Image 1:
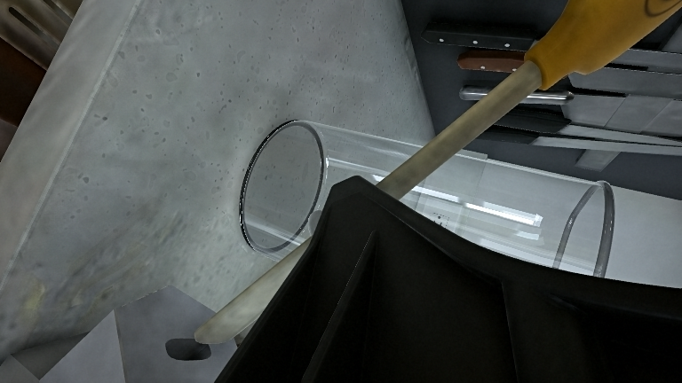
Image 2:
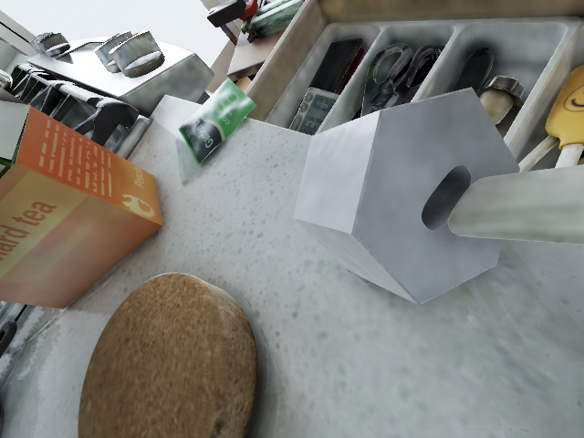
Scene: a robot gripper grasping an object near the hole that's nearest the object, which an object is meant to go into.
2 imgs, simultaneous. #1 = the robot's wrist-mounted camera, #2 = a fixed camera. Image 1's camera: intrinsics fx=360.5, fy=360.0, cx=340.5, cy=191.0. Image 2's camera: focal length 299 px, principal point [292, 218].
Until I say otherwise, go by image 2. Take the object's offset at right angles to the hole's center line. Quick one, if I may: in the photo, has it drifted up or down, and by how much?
Down, 2 mm
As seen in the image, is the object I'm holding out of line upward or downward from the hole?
downward
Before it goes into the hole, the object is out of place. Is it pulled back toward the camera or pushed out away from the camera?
Pulled back
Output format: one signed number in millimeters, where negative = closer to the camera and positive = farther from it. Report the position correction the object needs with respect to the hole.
2
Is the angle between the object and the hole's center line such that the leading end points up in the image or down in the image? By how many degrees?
down, 5 degrees
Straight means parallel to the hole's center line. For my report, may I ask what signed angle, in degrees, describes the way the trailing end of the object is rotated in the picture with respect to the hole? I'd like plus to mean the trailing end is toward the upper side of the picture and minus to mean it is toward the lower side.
+5°
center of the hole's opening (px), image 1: [189, 349]
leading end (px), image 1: [209, 338]
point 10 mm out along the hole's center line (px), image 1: [207, 333]
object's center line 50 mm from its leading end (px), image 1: [301, 263]
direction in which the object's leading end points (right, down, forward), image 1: [-0.74, 0.63, 0.22]
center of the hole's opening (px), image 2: [446, 197]
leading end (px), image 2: [462, 206]
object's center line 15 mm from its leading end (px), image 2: [525, 204]
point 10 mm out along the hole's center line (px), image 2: [480, 198]
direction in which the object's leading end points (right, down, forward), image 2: [-0.33, -0.01, 0.94]
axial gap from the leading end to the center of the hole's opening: 0.7 cm
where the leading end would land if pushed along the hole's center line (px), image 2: [439, 204]
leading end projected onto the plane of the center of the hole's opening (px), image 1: [196, 350]
